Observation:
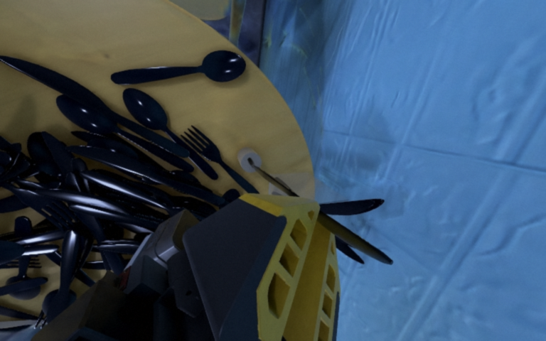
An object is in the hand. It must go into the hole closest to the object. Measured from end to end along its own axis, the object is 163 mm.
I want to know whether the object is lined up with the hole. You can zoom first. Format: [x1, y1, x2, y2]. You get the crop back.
[210, 120, 310, 220]
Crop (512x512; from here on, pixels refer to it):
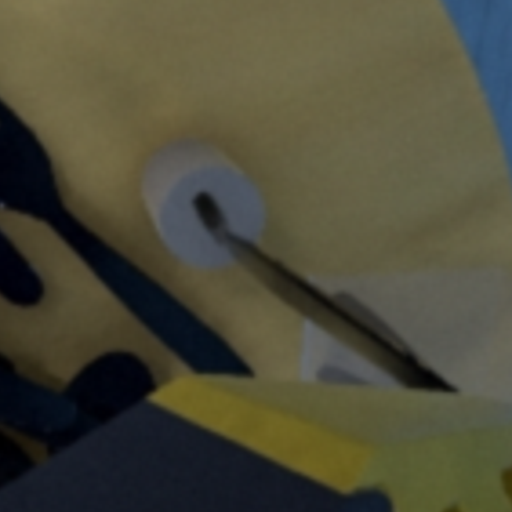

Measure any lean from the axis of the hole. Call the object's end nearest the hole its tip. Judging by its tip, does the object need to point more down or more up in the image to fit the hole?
up

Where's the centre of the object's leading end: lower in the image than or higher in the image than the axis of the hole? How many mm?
Lower, 3.3 mm

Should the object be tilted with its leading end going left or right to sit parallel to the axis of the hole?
Right

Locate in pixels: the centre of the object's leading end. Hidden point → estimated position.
(231, 245)

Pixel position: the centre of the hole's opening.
(213, 218)

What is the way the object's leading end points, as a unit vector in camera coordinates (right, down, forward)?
[-0.41, -0.24, 0.88]

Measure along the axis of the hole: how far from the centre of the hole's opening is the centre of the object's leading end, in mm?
Can't tell exactly from this far: about 0 to 22 mm. A closer look would settle it.

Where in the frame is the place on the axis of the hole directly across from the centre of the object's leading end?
(223, 233)

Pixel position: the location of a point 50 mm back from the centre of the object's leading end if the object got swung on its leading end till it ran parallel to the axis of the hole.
(288, 327)

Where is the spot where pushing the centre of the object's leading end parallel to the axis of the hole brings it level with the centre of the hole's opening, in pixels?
(221, 230)
